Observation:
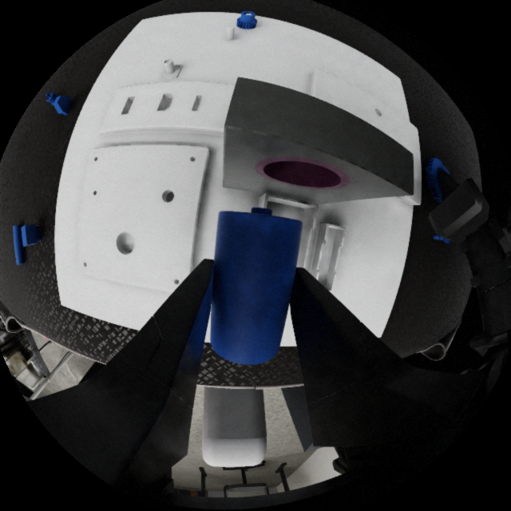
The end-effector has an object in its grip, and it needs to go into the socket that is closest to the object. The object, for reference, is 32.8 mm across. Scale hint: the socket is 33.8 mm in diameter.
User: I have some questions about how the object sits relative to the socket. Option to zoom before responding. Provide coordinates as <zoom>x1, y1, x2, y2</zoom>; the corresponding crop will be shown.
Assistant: <zoom>190, 80, 480, 370</zoom>
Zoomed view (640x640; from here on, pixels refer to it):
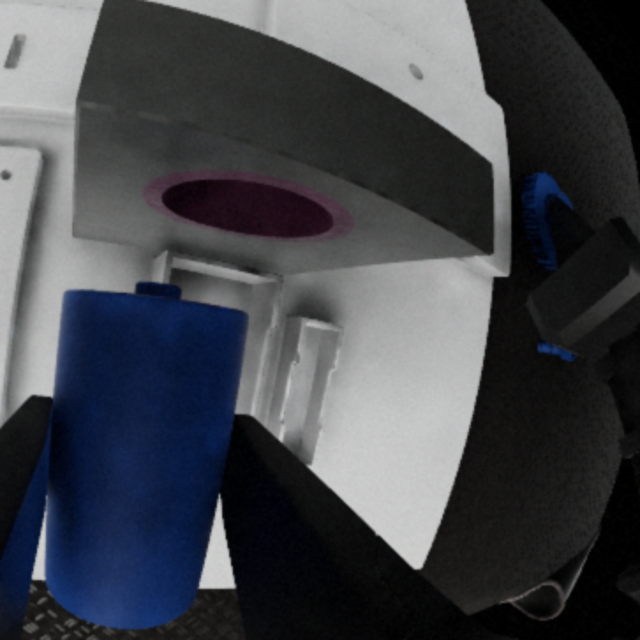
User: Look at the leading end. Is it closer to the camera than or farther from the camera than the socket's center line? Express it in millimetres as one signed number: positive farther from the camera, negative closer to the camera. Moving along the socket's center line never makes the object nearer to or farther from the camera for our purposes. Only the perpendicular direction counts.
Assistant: -6.7
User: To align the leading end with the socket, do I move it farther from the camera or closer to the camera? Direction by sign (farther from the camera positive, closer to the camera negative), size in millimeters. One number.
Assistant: +6.7
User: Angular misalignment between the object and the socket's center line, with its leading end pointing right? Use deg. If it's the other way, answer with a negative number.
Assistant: -1
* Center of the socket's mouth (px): (247, 212)
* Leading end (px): (158, 284)
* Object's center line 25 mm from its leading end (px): (141, 421)
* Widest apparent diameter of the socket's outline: 174 px
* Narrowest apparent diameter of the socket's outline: 52 px
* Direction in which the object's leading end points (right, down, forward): [0.12, -0.98, -0.18]
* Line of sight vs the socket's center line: 73°
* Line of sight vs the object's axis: 86°
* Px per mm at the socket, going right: 5.1
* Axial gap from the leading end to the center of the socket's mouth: 17.6 mm
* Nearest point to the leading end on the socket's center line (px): (235, 299)
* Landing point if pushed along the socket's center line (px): (173, 190)
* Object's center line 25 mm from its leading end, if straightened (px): (137, 422)
